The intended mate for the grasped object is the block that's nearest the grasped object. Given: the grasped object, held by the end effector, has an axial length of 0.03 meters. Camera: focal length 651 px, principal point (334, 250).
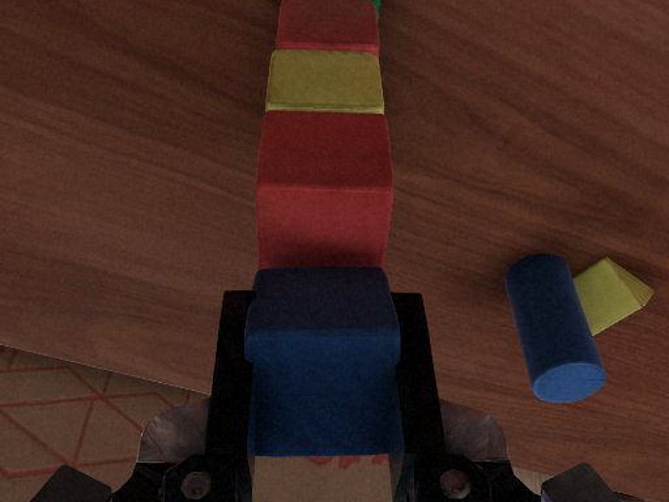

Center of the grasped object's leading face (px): (320, 321)
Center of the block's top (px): (320, 284)
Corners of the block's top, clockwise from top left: (253, 186), (395, 190), (370, 359), (262, 357)
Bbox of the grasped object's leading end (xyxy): [254, 263, 385, 375]
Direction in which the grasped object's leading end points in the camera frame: [-0.03, -0.39, 0.92]
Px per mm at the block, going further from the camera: 2.8
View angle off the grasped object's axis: 29°
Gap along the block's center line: 7.7 mm
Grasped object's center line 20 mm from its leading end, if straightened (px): (319, 394)
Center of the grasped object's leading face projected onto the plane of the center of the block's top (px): (320, 296)
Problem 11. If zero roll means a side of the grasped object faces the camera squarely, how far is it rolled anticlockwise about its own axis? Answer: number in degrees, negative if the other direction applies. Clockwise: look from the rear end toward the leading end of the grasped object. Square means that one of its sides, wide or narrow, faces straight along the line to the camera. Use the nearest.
-1
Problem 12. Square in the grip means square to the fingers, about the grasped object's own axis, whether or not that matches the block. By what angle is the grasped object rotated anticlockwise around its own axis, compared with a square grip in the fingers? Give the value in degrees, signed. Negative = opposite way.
1
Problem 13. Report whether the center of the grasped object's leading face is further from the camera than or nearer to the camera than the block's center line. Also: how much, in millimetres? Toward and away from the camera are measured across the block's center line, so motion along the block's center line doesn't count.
4.3 mm further
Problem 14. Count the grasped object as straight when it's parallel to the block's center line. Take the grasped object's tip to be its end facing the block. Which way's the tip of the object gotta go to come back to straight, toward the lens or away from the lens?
Toward
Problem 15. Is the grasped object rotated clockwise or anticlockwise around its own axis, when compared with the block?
Anticlockwise
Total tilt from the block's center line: 22°
